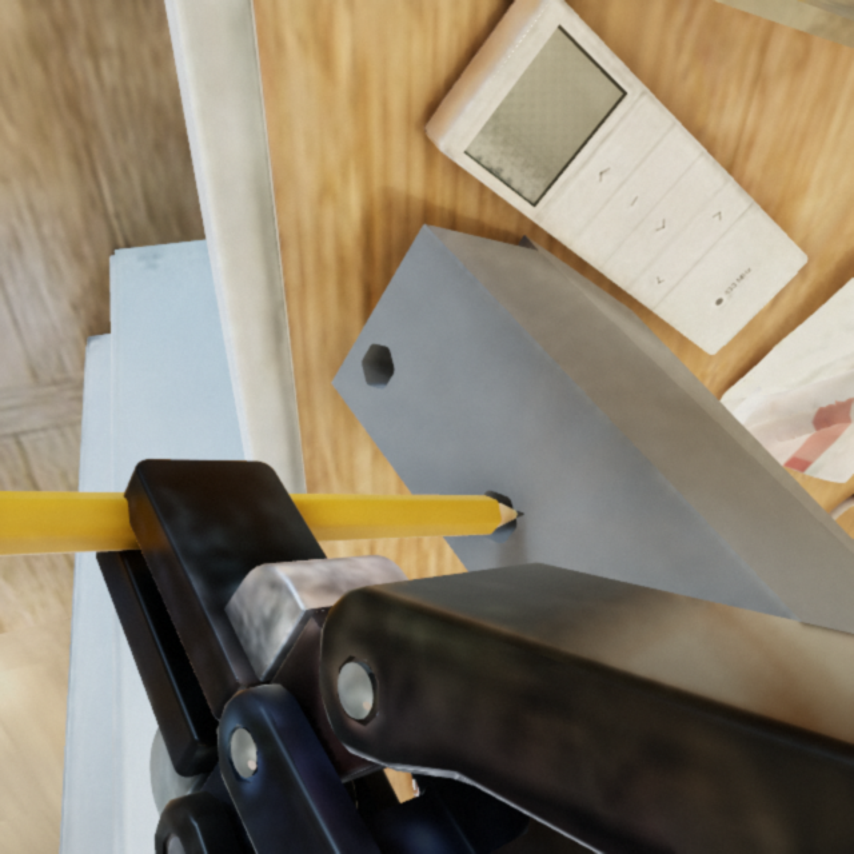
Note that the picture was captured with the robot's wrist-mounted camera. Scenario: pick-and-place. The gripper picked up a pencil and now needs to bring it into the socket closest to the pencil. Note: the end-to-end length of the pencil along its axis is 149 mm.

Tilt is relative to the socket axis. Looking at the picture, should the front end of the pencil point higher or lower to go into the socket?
higher
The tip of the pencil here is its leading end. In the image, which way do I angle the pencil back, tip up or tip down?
Tip up
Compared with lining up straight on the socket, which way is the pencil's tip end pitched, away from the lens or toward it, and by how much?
Toward the lens, 2°
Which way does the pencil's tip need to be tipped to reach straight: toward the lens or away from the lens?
Away from the lens, by 2°.
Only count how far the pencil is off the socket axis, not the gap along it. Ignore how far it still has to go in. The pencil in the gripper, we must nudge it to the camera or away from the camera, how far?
Away from the camera, 7.9 mm.
